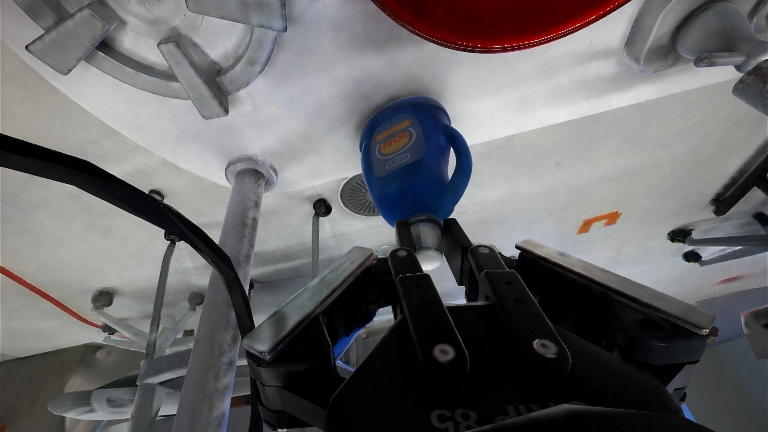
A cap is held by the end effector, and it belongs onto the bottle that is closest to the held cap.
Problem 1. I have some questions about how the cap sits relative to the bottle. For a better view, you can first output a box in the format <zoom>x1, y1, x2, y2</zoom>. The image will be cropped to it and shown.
<zoom>380, 190, 480, 290</zoom>
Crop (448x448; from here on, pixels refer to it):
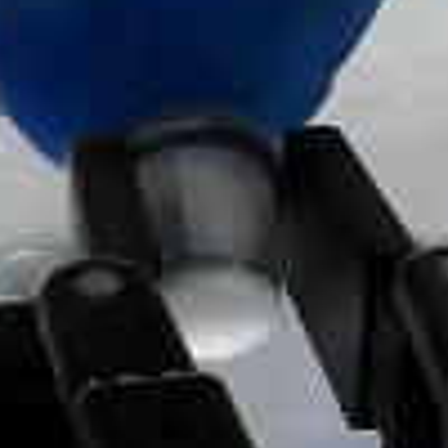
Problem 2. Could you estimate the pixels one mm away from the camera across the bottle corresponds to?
4.1
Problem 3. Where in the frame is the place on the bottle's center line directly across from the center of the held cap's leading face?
(189, 178)
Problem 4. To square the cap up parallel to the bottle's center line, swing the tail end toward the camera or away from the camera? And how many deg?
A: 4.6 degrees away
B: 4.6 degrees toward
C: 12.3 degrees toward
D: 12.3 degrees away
D
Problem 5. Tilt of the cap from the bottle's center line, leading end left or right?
right
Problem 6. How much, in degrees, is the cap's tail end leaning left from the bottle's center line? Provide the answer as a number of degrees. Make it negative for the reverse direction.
4.0
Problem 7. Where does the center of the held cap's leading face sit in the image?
(189, 176)
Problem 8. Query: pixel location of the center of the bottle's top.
(183, 149)
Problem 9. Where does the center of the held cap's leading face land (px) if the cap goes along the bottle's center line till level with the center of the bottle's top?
(182, 147)
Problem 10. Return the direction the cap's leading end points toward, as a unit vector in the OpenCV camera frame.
[0.01, -0.67, 0.75]
